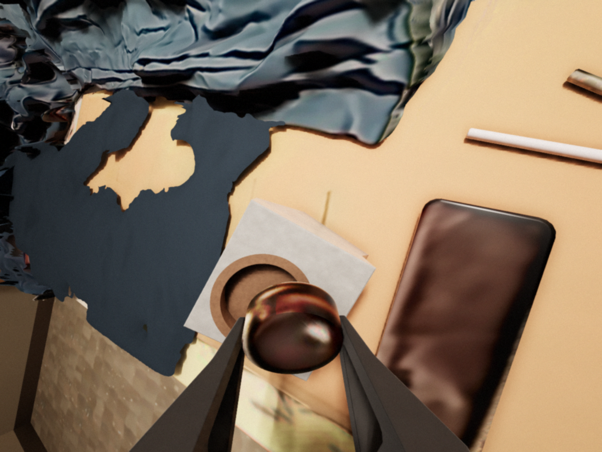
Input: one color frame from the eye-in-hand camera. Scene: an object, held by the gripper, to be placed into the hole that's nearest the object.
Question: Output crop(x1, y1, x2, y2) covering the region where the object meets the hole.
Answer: crop(170, 182, 440, 452)
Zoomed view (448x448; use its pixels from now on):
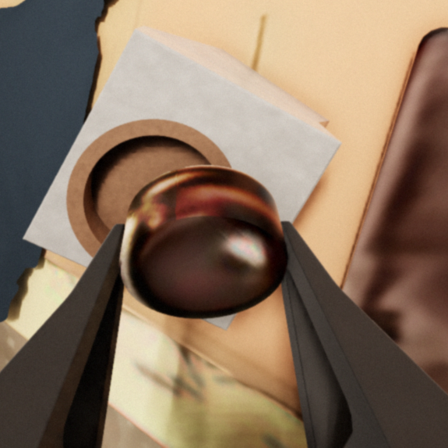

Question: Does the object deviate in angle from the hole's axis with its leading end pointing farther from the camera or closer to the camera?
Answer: closer

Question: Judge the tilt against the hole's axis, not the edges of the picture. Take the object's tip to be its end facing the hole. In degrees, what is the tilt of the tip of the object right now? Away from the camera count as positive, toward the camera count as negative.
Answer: -21°

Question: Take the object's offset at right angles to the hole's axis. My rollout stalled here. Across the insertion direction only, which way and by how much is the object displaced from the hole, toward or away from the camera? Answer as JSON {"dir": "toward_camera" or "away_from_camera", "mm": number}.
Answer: {"dir": "toward_camera", "mm": 1.9}

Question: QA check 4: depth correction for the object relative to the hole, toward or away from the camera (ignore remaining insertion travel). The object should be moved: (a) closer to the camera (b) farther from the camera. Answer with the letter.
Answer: b
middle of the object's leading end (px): [203, 220]
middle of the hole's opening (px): [153, 201]
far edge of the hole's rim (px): [150, 265]
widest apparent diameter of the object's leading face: 150 px
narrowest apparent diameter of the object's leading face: 103 px
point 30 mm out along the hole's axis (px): [145, 246]
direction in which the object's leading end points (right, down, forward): [-0.05, -0.50, 0.87]
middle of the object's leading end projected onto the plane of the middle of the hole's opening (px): [201, 199]
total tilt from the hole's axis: 21°
